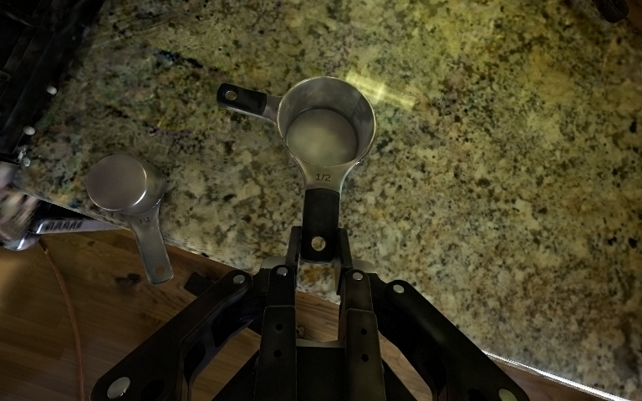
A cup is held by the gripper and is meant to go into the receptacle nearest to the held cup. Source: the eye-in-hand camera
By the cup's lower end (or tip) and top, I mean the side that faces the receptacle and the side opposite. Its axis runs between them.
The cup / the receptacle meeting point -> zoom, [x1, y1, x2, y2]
[190, 40, 410, 260]
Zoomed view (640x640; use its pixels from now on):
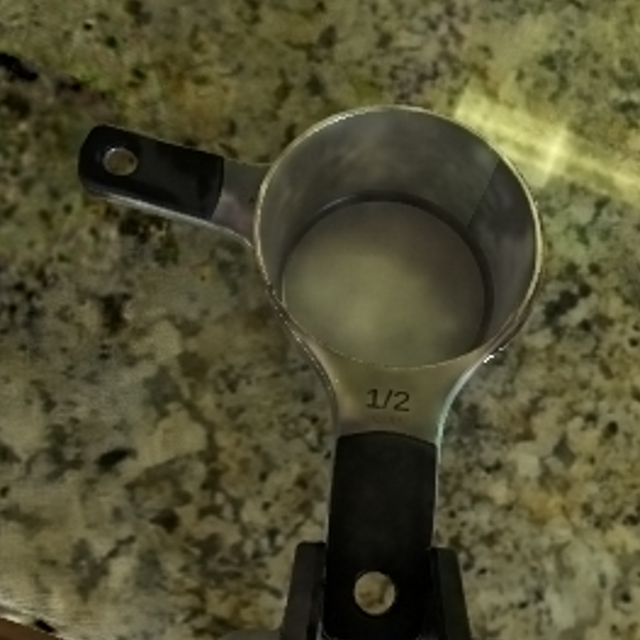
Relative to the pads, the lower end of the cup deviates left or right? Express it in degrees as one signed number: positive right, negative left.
-2
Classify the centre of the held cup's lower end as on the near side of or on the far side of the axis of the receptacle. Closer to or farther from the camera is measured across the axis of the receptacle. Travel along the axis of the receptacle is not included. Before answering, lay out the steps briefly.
Lower end at [385, 293], receptacle at [413, 244]
Gap along the axis ≈ 13.6 mm
Pushed straight in, it lands at [381, 307]
Its miss has a component of 69.9 px to the near side
Scale that way ≈ 3.07 px/mm
Offset = 69.9 / 3.07 = 22.8 mm
=> Near side
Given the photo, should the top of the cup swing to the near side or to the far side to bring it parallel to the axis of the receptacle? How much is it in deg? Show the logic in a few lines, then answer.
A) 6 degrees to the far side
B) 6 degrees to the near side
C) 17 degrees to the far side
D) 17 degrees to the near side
Lower end at [385, 293]
30 mm back along its center line: [397, 242]
If it were straight, that would be at [396, 254]
The difference has a component of 12.2 px to the far side
At about 3.82 px/mm, that's 12.2 / 3.82 = 3.2 mm
Its top leans asin(3.2 / 30) = 6° that way, so its lower end points to the near side
=> B
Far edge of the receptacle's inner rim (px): [450, 124]
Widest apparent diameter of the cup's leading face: 218 px
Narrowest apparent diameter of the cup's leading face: 200 px
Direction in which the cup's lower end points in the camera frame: [-0.10, 0.19, 0.98]
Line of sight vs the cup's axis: 25 degrees
